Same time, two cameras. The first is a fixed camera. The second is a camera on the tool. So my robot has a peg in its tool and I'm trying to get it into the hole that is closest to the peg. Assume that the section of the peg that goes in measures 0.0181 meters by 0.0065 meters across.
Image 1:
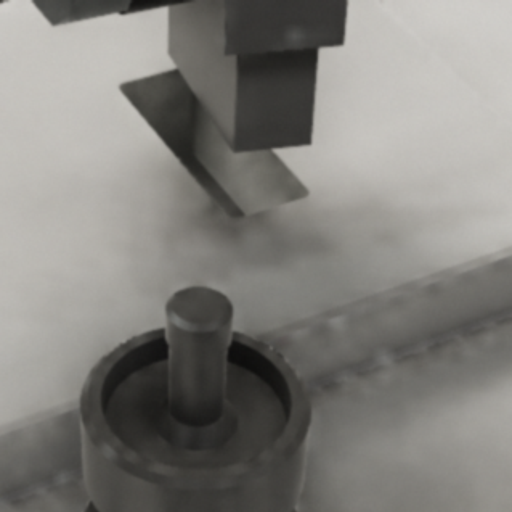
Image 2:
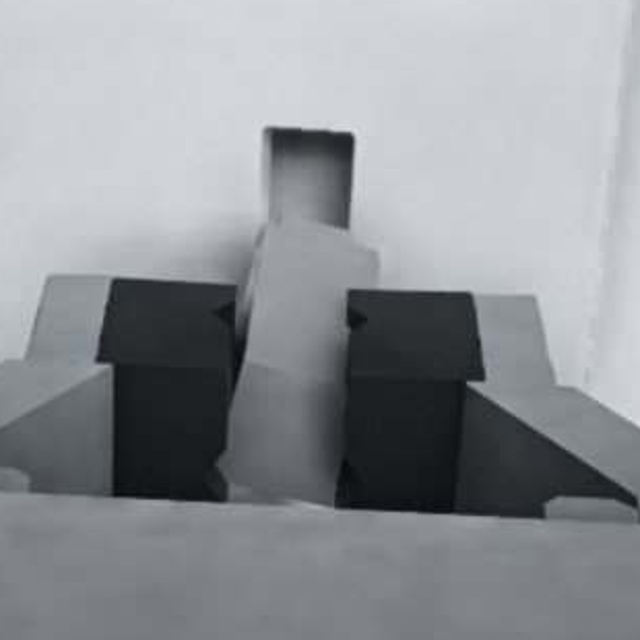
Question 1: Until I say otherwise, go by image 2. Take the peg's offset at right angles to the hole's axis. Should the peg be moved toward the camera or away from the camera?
toward the camera
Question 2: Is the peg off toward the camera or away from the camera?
away from the camera
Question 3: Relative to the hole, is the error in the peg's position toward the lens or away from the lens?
Away from the lens
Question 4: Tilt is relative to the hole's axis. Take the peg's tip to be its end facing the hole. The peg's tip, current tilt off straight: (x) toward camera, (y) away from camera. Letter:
y
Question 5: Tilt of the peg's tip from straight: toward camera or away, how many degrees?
Away, 9°
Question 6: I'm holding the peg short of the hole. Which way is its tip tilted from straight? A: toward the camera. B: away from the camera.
B
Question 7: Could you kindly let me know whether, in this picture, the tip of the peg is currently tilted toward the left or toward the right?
The tip is tilted toward the left.
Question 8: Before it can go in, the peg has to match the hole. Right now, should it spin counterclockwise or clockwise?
counterclockwise
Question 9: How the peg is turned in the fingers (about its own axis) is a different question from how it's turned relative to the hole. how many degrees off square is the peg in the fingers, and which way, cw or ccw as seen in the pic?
12° cw
